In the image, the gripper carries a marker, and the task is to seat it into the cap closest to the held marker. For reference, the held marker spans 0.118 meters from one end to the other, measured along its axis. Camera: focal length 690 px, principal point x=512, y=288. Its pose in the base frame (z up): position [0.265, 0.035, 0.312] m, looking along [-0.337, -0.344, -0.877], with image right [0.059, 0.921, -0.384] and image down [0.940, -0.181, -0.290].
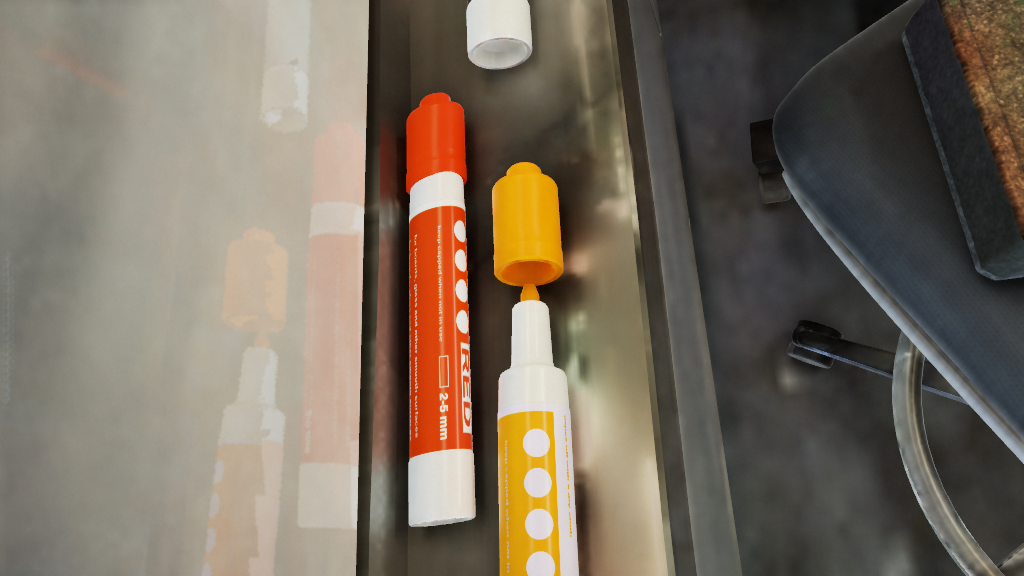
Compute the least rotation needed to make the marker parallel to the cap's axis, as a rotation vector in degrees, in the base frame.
[0, 3, -1]
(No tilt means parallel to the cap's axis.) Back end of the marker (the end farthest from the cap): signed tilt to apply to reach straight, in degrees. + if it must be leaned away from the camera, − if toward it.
3°
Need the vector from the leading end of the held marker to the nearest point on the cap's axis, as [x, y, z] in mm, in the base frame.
[-0.2, 1.2, 3.2]
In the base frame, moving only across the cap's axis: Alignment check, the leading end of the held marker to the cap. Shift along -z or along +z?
+z
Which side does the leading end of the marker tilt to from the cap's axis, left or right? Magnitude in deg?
Right, 1°
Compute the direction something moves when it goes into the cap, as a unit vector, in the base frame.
[-1.00, 0.00, -0.06]
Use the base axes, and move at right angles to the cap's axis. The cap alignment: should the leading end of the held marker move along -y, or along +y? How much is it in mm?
+y, 1.2 mm
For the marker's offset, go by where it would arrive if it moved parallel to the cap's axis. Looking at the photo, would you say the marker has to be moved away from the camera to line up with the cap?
No
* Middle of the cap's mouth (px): x=529, y=273
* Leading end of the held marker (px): x=529, y=284
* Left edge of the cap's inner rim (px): x=501, y=274
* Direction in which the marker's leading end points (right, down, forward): [-0.02, -0.90, 0.44]
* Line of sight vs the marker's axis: 64°
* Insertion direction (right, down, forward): [-0.04, -0.92, 0.39]
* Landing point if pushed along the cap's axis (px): x=529, y=278
